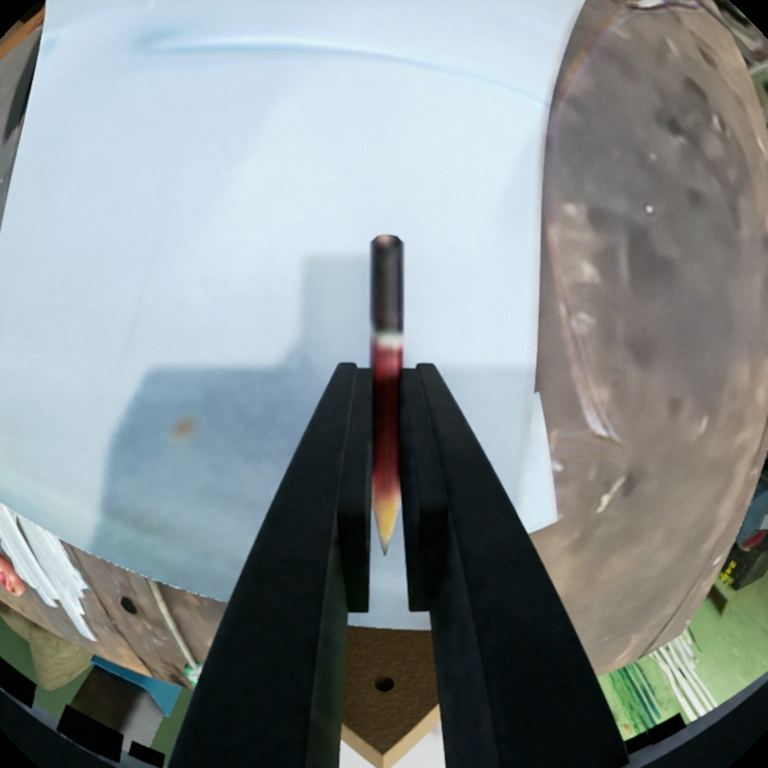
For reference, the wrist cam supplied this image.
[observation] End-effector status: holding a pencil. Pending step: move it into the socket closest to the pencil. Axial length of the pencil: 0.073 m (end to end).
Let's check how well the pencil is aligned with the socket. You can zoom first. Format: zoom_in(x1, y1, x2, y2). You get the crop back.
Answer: zoom_in(130, 370, 500, 740)
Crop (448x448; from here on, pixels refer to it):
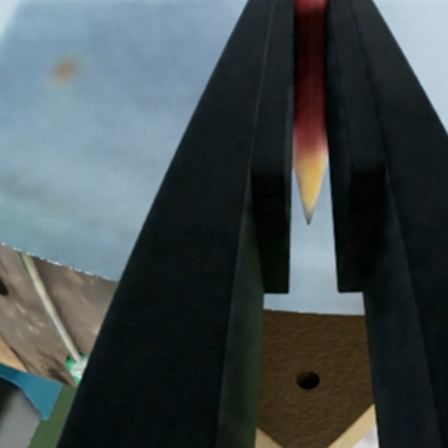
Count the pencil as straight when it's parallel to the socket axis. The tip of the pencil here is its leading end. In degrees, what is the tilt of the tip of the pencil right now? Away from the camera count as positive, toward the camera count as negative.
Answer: -6°
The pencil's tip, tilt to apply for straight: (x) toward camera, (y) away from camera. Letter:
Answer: y
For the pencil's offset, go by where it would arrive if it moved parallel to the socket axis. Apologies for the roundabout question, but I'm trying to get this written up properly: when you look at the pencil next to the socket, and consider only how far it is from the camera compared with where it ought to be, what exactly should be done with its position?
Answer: Move it closer to the camera
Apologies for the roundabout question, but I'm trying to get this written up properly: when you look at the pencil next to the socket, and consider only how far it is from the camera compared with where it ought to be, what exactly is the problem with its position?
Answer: It's too far from the camera
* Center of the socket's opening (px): [307, 380]
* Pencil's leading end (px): [308, 224]
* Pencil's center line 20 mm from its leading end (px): [309, 135]
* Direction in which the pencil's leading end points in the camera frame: [-0.01, 0.99, 0.13]
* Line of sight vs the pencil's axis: 55 deg
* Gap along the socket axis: 63.4 mm
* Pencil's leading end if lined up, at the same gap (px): [307, 229]
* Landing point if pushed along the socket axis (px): [309, 375]
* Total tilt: 6 deg
